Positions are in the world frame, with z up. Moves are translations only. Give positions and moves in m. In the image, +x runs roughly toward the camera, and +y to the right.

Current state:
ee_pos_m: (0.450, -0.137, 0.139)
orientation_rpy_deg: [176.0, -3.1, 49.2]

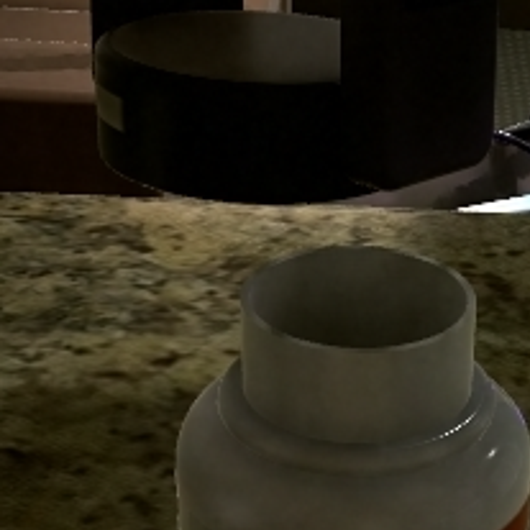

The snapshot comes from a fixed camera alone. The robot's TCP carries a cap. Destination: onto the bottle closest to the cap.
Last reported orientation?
[176.0, -3.1, 49.2]
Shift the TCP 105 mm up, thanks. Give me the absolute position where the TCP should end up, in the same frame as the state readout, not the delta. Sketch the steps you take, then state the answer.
Now at (0.450, -0.137, 0.139)
Move by (0.000, 0.000, 0.105)
x: 0.450 + 0.000 = 0.450
y: -0.137 + 0.000 = -0.137
z: 0.139 + 0.105 = 0.244
Answer: (0.450, -0.137, 0.244)
